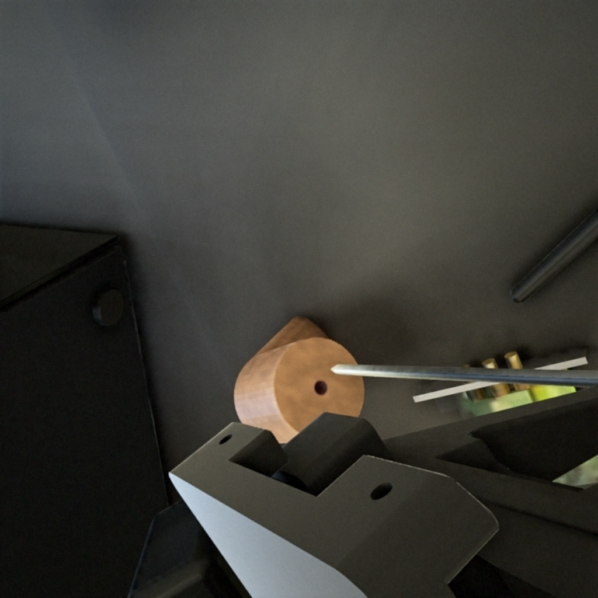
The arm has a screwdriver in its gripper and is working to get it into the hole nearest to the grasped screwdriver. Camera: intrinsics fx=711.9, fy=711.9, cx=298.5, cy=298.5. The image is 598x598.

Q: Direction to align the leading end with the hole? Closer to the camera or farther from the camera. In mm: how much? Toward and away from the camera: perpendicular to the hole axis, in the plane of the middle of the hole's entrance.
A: 0.5 mm farther
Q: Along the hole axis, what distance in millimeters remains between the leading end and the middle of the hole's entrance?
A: 13.4 mm
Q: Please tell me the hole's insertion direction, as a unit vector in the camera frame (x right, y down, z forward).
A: [-0.45, 0.21, 0.87]
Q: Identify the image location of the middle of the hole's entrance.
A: (320, 387)
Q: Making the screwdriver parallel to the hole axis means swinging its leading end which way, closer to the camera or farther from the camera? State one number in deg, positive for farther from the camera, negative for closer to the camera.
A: -2.8
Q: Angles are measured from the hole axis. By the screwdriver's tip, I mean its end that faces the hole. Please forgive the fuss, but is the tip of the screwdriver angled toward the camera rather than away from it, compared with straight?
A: No
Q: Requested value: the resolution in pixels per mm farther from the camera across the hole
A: 2.1
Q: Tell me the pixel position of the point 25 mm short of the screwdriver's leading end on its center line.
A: (363, 370)
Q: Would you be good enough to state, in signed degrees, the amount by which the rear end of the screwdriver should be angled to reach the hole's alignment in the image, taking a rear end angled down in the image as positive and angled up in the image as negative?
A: -7.6°
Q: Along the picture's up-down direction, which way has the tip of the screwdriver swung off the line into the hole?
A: Upward
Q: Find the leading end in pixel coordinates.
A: (331, 369)
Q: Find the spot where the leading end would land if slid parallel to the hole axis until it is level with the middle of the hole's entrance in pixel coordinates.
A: (316, 373)
